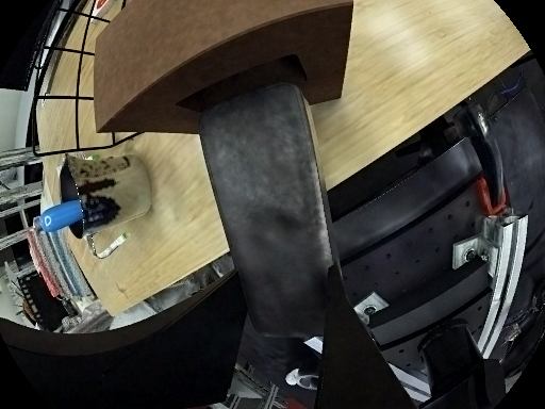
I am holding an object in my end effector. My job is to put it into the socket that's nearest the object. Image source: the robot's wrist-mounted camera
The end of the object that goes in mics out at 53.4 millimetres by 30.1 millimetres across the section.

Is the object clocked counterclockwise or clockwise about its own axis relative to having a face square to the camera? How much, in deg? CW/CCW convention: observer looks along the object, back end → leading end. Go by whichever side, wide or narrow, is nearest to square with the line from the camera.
Counterclockwise, 18 degrees
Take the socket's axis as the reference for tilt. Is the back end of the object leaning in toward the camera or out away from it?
toward
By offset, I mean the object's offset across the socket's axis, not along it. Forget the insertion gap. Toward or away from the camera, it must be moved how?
Toward the camera
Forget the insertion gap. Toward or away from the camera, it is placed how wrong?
Too far away from the camera
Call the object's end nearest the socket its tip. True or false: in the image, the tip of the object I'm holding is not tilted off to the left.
True
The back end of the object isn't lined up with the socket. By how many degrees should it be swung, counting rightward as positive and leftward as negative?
+2°
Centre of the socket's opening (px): [241, 88]
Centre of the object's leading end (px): [251, 100]
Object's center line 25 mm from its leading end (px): [261, 147]
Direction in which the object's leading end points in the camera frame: [-0.22, -0.97, -0.13]
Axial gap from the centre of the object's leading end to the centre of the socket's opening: 2 mm
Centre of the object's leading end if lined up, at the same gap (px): [242, 92]
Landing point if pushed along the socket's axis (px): [250, 98]
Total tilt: 3 degrees
